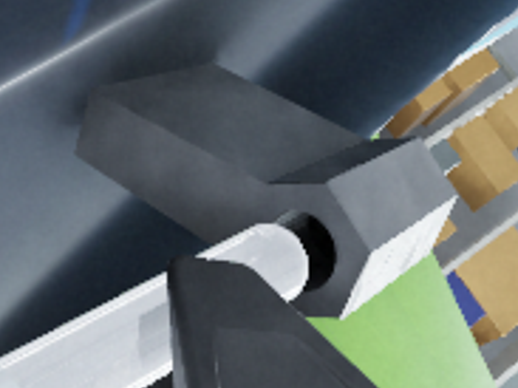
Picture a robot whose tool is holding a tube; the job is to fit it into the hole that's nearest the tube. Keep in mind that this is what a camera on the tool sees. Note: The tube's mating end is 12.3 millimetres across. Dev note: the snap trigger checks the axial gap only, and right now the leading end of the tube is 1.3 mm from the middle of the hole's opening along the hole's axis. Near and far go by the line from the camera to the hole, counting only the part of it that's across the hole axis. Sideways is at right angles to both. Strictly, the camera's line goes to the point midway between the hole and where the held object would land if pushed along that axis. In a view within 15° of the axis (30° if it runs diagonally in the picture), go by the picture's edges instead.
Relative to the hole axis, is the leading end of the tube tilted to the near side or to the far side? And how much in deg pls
19° to the near side

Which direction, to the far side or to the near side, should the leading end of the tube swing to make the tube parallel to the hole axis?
far side
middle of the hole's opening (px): (297, 251)
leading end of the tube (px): (292, 251)
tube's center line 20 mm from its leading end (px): (196, 304)
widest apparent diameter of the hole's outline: 85 px
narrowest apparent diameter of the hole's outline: 72 px
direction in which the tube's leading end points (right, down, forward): [0.72, -0.41, 0.56]
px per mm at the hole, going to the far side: 5.5
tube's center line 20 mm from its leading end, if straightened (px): (225, 289)
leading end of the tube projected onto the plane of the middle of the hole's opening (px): (296, 248)
